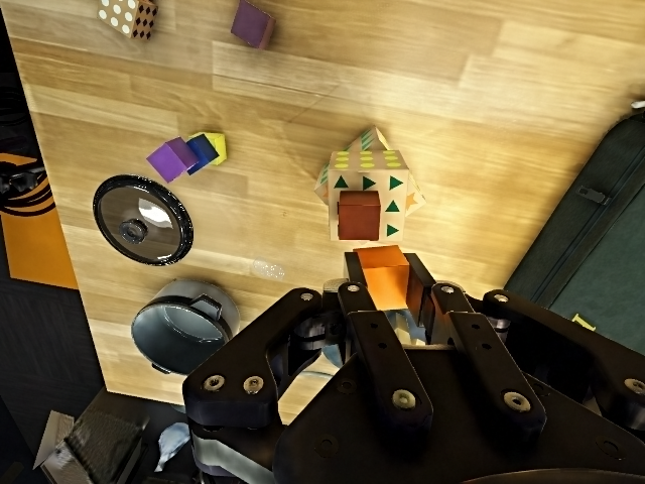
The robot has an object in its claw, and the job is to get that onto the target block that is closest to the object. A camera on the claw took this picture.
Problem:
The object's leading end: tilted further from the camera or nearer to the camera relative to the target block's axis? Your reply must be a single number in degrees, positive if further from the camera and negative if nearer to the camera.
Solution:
+6.5
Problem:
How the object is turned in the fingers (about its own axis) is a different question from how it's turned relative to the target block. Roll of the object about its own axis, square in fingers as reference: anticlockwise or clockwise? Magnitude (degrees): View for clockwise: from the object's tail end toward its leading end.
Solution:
6.3° anticlockwise
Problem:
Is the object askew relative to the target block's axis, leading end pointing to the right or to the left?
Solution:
left
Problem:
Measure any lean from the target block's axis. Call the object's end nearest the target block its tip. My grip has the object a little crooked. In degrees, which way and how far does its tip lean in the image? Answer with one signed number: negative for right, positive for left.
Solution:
6.4°
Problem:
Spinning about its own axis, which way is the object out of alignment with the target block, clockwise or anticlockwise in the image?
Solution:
It's out anticlockwise.
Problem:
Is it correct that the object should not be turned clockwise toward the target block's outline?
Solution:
No
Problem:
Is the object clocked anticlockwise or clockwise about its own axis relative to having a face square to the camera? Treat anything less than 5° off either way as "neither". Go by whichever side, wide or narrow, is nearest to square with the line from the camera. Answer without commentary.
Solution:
clockwise
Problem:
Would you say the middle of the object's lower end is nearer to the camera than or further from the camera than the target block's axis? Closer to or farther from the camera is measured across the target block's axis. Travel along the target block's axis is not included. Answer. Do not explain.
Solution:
further
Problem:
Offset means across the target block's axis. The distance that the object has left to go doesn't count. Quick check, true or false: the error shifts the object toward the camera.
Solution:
False
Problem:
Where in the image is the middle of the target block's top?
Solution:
x=359, y=223
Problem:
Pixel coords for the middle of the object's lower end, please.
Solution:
x=376, y=266
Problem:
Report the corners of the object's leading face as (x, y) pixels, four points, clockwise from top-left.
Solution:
x=352, y=248, x=398, y=244, x=398, y=284, x=355, y=287
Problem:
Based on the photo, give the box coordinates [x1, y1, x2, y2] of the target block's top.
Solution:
[338, 204, 381, 241]
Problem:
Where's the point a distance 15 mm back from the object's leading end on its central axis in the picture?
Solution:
x=380, y=279
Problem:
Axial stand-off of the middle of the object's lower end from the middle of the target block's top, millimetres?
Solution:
25 mm
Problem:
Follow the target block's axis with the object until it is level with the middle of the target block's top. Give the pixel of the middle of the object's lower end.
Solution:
x=373, y=245
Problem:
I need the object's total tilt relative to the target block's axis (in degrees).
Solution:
9.1
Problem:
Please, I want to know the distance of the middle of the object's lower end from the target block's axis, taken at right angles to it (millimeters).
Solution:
18
